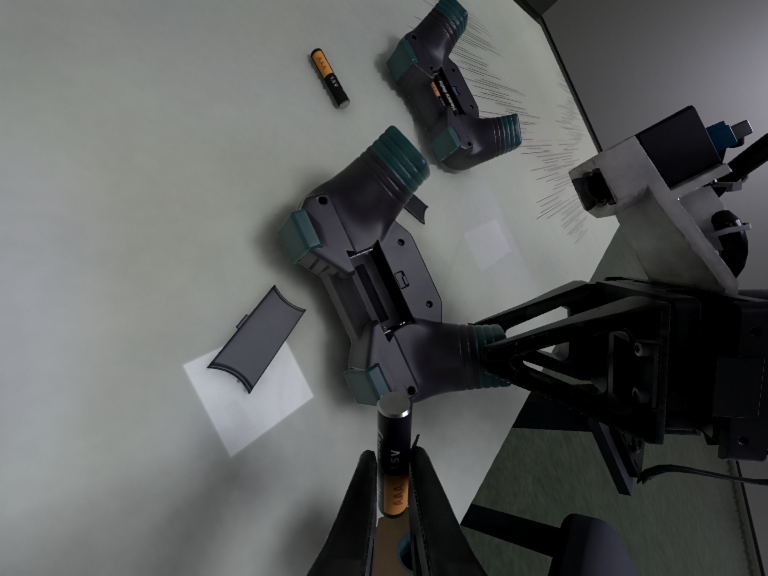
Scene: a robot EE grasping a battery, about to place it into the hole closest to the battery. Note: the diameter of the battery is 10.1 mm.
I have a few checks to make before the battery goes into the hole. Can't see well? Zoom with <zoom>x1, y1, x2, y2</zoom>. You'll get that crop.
<zoom>290, 396, 470, 576</zoom>
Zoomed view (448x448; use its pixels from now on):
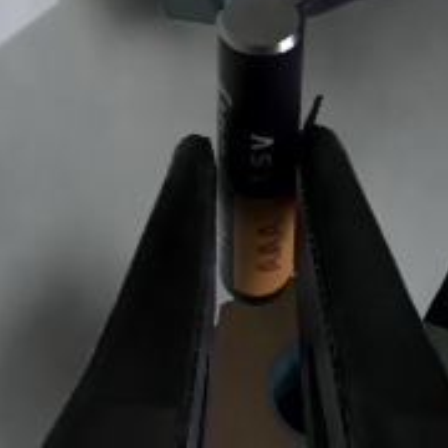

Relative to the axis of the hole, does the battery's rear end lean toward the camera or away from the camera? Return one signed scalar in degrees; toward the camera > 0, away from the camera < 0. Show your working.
Leading end at (255, 272)
30 mm back along its center line: (258, 109)
If it were straight, that would be at (256, 116)
The difference has a component of 6.6 px away from the camera
At about 7.24 px/mm, that's 6.6 / 7.24 = 0.9 mm
Its rear end leans asin(0.9 / 30) = 2° that way, so its leading end points toward the camera
So: -2

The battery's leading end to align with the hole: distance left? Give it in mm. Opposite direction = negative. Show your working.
Leading end at (255, 272), hole at (310, 388)
Gap along the axis ≈ 19.5 mm
Pushed straight in, it lands at (254, 355)
Its miss has a component of 57.1 px left
Scale that way ≈ 7.02 px/mm
Offset = 57.1 / 7.02 = 8.1 mm
So: -8.1

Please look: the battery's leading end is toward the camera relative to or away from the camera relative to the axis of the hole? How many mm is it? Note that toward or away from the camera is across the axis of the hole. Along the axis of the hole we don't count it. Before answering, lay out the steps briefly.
Leading end at (255, 272), hole at (310, 388)
Gap along the axis ≈ 19.5 mm
Pushed straight in, it lands at (254, 355)
Its miss has a component of 25.8 px away from the camera
Scale that way ≈ 8.21 px/mm
Offset = 25.8 / 8.21 = 3.1 mm
So: 3.1 mm away

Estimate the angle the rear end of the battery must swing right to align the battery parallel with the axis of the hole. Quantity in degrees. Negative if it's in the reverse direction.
0
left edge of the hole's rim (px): (272, 383)
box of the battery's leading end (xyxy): [219, 236, 291, 311]
